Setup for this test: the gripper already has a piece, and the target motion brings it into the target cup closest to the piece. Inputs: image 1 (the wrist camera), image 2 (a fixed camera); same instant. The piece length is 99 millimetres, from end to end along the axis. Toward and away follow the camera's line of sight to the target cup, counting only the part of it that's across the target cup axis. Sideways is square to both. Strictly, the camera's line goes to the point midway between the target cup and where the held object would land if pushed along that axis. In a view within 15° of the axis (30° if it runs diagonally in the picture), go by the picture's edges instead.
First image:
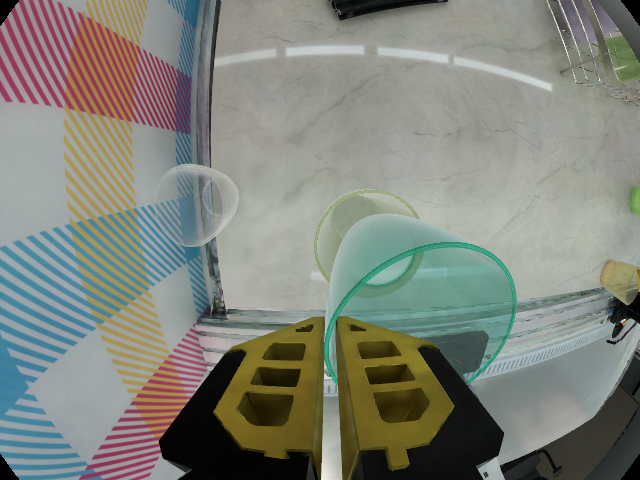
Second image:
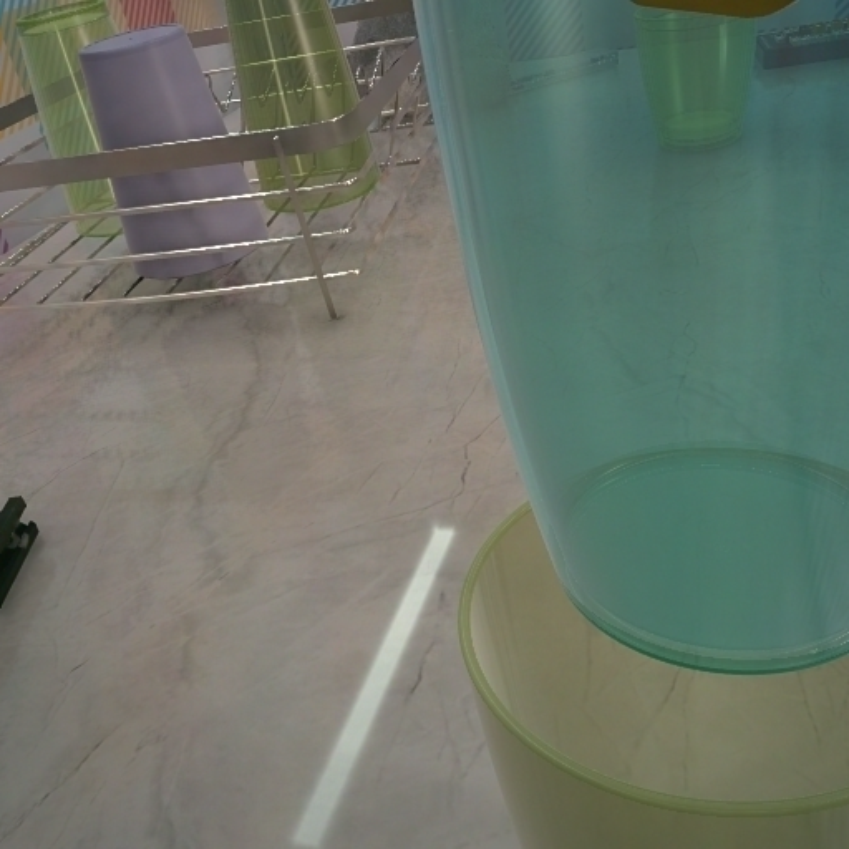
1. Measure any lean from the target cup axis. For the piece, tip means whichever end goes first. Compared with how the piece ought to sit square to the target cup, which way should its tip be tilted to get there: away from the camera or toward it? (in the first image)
Away from the camera
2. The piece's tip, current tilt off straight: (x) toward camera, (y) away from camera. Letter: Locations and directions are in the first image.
x
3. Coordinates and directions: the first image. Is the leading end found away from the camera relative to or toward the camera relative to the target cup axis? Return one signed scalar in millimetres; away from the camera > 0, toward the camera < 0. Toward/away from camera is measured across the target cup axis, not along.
4
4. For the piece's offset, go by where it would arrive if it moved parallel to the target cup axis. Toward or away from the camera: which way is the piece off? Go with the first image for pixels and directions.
Away from the camera
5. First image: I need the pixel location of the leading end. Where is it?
(378, 251)
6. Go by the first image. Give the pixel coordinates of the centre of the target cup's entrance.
(371, 247)
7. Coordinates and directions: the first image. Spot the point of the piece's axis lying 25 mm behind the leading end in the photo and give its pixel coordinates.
(387, 265)
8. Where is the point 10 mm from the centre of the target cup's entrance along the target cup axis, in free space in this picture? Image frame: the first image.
(373, 252)
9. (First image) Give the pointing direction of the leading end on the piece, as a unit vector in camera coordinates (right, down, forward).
[0.01, -0.30, 0.95]
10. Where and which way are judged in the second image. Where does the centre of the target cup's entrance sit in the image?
(708, 589)
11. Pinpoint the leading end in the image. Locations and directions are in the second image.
(721, 556)
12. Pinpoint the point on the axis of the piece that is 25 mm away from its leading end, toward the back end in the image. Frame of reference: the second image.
(727, 421)
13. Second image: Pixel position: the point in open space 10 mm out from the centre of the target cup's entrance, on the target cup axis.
(707, 539)
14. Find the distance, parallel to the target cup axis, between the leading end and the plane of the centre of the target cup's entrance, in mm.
3 mm
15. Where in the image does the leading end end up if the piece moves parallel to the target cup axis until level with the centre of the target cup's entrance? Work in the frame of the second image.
(721, 570)
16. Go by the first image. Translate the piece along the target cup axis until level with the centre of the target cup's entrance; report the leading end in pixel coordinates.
(378, 249)
